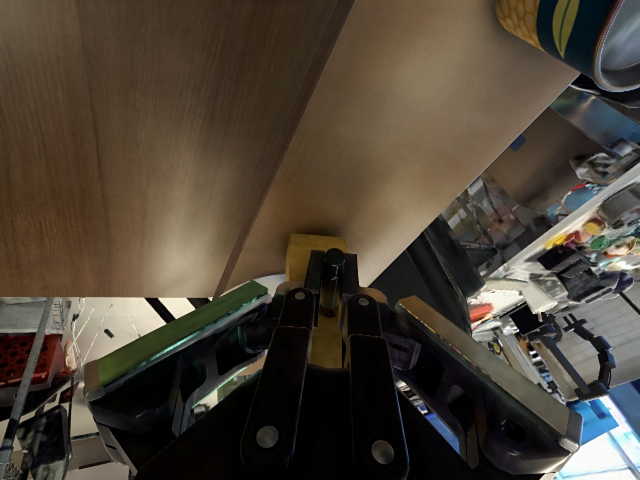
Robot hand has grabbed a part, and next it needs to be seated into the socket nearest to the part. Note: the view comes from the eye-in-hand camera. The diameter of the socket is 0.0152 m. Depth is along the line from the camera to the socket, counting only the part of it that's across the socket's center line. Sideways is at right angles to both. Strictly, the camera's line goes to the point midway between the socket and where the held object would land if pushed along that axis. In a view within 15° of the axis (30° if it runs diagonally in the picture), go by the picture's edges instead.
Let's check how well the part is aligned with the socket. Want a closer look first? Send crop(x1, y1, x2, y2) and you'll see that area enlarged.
crop(280, 240, 380, 340)
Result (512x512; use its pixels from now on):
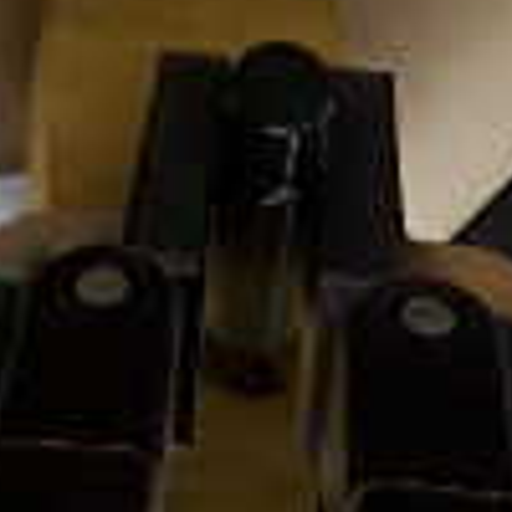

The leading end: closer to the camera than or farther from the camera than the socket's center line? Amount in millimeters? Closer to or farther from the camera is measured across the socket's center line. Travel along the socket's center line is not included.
Farther, 2.7 mm

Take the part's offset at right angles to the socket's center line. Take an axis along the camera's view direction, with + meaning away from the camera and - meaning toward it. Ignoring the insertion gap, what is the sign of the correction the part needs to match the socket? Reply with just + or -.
-

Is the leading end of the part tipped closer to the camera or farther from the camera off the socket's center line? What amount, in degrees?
Farther, 11°

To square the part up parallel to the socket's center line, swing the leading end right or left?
Left

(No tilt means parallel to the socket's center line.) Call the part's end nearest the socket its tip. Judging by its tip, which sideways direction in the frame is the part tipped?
Right
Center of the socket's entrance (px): (248, 338)
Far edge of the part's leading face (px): (271, 262)
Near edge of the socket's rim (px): (226, 392)
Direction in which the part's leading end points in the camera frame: [-0.02, 0.53, 0.85]
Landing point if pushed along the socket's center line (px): (249, 317)
